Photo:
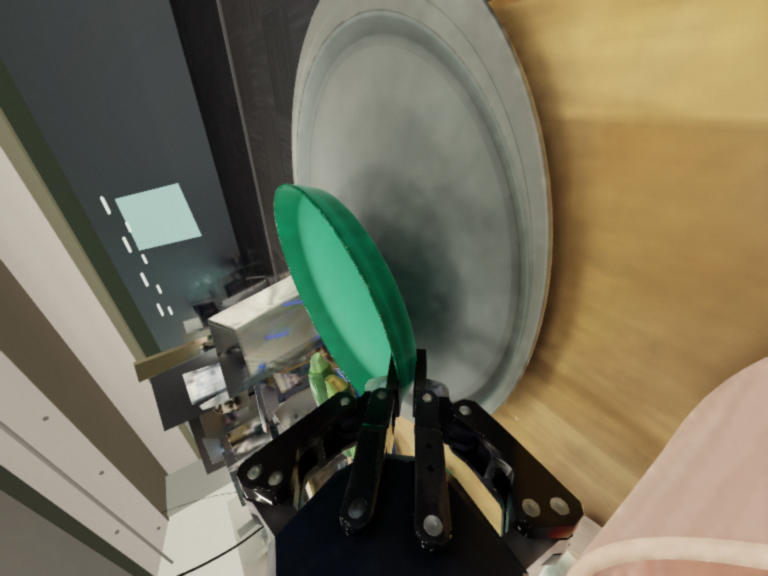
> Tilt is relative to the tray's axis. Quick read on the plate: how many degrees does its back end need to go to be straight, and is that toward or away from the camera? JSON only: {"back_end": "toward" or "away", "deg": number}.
{"back_end": "toward", "deg": 3}
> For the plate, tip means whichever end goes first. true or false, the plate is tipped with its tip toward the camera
true
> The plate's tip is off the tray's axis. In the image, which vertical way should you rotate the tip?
Down
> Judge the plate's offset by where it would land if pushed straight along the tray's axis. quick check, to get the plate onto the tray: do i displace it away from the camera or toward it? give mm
away from the camera, 16 mm
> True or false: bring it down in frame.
False
